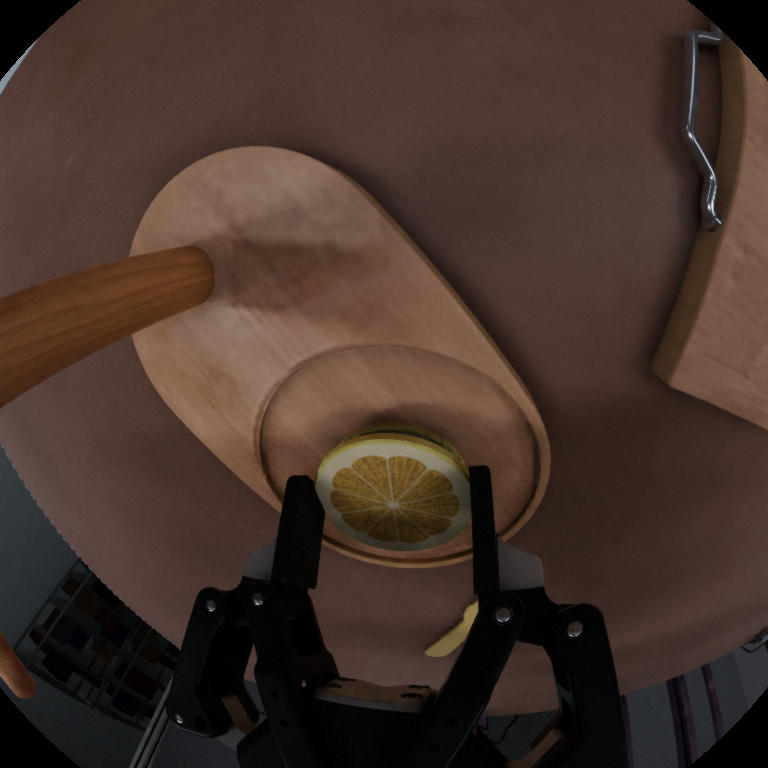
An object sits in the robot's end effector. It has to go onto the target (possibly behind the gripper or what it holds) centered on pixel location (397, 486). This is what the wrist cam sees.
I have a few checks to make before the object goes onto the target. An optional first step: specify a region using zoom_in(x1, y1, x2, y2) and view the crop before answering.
zoom_in(280, 330, 580, 630)
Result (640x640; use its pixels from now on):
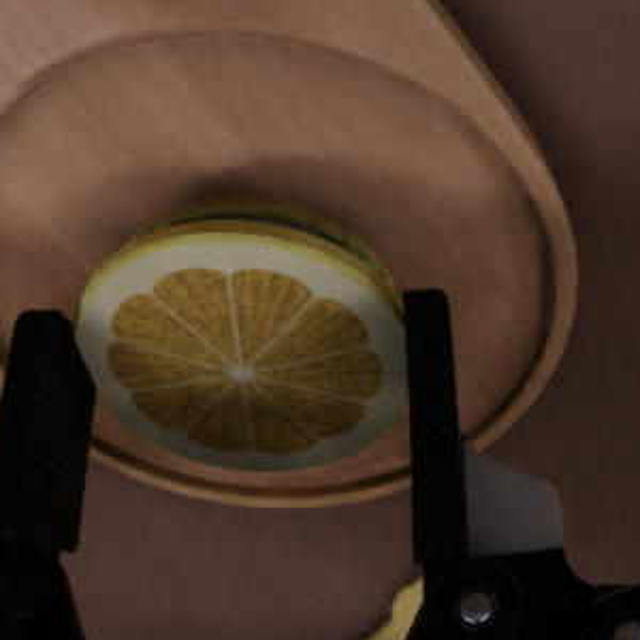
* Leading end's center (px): (244, 356)
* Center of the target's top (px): (249, 333)
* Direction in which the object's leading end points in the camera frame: [0.16, -0.46, 0.88]
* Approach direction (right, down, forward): [0.16, -0.45, 0.88]
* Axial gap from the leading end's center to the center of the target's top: 14.6 mm
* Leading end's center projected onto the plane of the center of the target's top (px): (255, 300)

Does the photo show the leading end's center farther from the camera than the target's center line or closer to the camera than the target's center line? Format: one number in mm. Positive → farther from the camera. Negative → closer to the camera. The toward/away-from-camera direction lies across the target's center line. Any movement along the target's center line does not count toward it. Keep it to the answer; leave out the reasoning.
-8.9

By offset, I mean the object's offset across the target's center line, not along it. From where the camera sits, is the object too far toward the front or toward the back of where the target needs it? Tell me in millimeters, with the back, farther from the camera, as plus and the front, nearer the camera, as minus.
-8.9 mm
